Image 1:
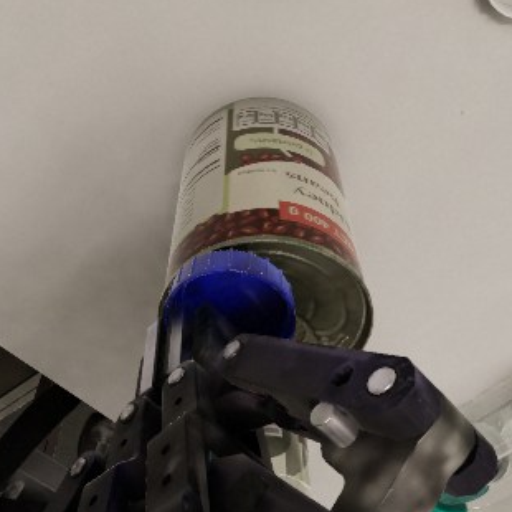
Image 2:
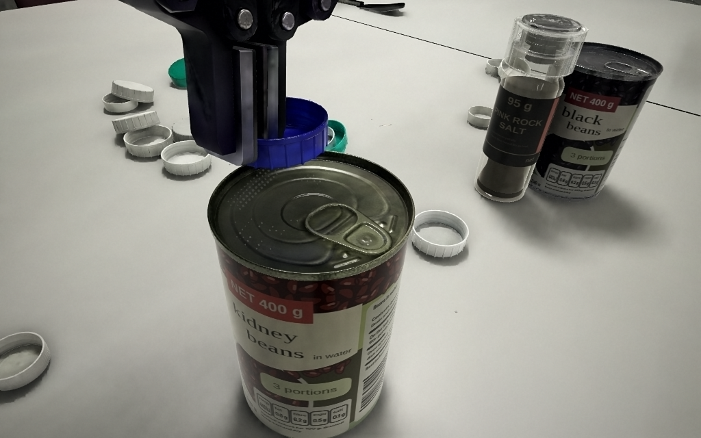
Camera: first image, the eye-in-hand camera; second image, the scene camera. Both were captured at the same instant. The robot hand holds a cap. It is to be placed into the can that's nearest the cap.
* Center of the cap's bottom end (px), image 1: (231, 298)
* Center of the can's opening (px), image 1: (264, 326)
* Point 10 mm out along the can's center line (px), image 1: (264, 347)
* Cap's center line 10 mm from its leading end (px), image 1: (229, 319)
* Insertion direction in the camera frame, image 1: [0.06, -0.64, 0.76]
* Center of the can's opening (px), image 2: (313, 200)
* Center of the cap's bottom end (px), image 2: (277, 145)
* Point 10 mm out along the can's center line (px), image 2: (313, 177)
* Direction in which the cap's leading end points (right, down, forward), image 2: [-0.01, 0.81, 0.59]
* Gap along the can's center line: 11.1 mm
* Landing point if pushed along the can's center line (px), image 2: (278, 169)
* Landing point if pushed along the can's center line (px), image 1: (231, 276)

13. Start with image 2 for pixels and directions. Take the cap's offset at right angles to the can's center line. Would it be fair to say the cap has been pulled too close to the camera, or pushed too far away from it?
pushed

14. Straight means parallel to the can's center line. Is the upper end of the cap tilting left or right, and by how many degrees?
Left, 2.2 degrees

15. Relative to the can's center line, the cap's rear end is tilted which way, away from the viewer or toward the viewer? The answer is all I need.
Away

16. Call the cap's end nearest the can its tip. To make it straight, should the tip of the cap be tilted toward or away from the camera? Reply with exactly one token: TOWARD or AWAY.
AWAY

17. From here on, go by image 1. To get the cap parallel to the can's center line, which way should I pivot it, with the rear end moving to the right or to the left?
Right

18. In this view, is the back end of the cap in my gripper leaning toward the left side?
Yes
